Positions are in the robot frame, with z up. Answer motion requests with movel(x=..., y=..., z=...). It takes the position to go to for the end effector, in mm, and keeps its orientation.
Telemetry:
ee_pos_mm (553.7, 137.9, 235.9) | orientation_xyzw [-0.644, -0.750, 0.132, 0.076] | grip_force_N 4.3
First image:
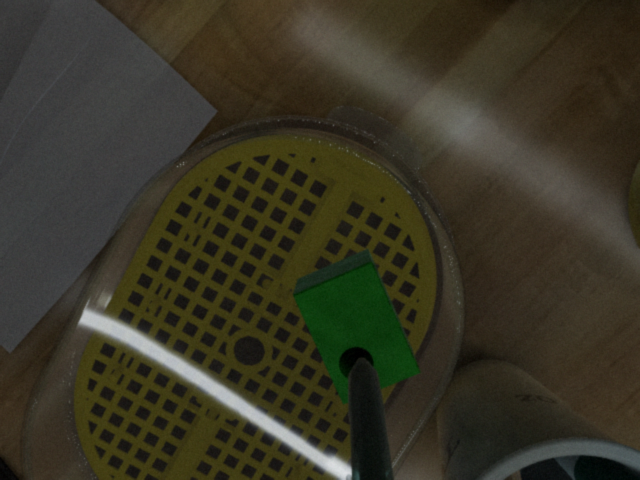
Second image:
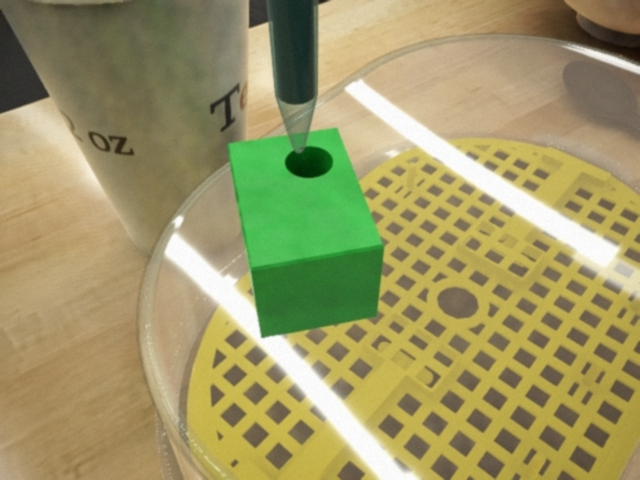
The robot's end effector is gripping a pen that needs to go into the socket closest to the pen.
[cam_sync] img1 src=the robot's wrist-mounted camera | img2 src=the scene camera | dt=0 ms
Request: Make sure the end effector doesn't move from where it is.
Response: movel(x=553.7, y=137.9, z=235.9)
